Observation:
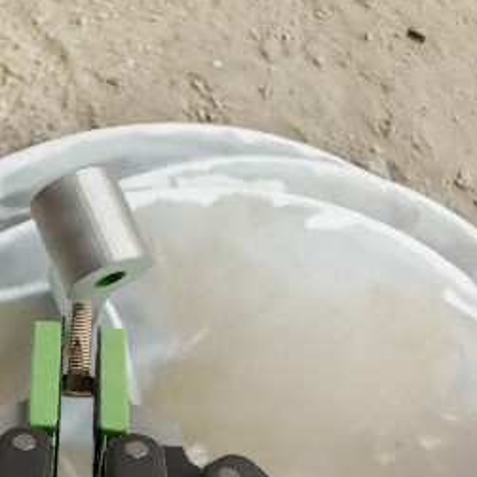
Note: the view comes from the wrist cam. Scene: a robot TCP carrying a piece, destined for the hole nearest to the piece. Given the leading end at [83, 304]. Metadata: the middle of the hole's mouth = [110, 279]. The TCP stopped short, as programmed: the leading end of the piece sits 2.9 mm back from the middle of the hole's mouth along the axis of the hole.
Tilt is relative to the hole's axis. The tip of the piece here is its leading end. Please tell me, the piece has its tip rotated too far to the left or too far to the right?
Too far to the right.
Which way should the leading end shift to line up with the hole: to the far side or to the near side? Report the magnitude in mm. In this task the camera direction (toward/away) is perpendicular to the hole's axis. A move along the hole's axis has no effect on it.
near side, 1.8 mm
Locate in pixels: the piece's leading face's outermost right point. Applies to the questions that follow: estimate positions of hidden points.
[94, 304]
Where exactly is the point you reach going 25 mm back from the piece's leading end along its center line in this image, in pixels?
[76, 395]
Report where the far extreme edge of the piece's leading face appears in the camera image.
[84, 307]
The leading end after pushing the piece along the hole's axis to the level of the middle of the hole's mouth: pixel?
[79, 294]
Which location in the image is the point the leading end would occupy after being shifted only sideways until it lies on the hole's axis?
[114, 289]
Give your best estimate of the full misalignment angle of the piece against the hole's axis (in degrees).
26°
